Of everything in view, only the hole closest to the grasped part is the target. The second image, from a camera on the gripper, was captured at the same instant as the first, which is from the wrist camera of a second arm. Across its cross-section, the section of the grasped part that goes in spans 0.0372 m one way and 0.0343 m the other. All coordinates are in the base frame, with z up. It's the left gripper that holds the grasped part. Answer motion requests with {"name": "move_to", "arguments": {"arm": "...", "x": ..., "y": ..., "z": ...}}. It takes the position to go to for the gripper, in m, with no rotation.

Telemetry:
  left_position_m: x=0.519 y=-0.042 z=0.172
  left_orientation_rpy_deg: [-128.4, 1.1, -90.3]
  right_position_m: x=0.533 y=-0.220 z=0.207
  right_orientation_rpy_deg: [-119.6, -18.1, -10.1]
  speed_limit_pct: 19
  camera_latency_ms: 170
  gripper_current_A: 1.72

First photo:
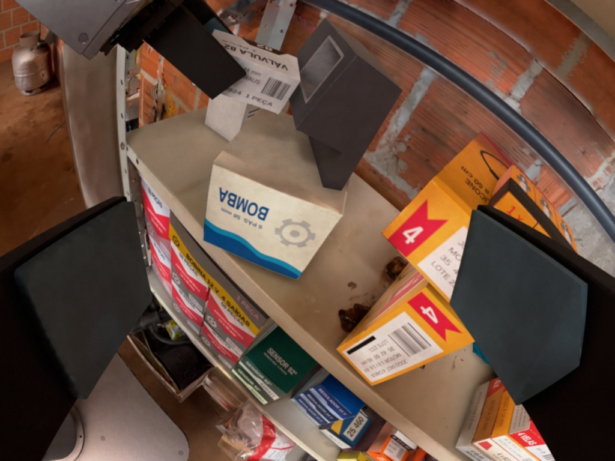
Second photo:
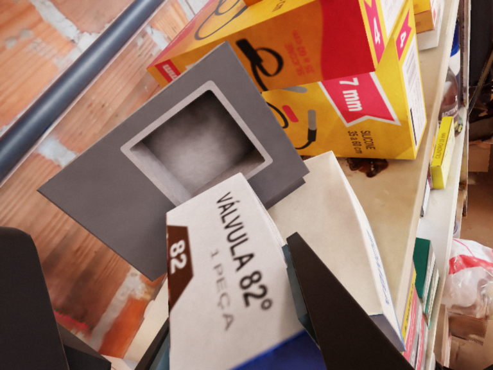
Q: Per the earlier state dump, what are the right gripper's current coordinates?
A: x=0.533 y=-0.220 z=0.207
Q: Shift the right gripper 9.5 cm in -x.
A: {"name": "move_to", "arguments": {"arm": "right", "x": 0.438, "y": -0.220, "z": 0.207}}
